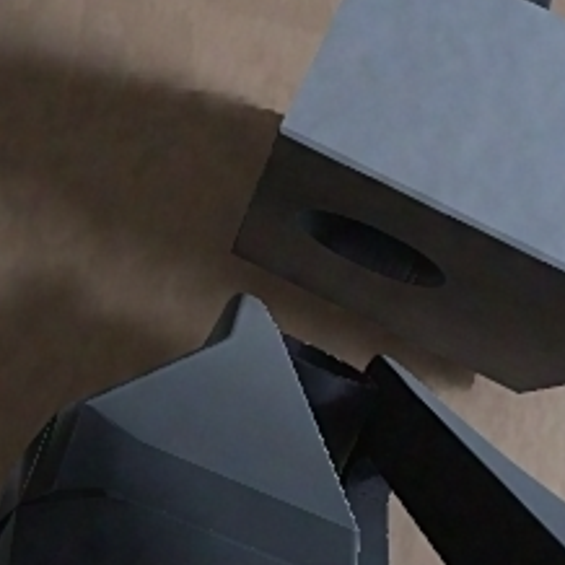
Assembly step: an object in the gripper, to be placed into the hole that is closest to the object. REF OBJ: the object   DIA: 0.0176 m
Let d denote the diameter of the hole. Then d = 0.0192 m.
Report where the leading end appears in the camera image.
(314, 356)
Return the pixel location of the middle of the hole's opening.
(369, 249)
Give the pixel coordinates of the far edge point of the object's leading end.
(318, 348)
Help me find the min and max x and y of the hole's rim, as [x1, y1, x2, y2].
[295, 209, 446, 287]
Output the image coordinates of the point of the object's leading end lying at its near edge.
(310, 365)
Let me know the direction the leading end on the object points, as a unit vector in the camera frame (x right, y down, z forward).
[0.42, -0.91, 0.02]
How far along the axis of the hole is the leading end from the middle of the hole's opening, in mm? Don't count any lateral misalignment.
13 mm
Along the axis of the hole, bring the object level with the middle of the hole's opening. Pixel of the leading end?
(356, 264)
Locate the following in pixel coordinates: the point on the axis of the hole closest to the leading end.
(325, 347)
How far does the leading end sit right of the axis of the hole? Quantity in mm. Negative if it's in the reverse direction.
-1
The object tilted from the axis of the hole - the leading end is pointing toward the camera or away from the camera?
toward
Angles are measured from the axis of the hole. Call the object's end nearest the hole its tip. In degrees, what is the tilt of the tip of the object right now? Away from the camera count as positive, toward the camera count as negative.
-16°
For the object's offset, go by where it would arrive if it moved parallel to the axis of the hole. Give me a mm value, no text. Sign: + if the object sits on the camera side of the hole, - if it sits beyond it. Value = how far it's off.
-10
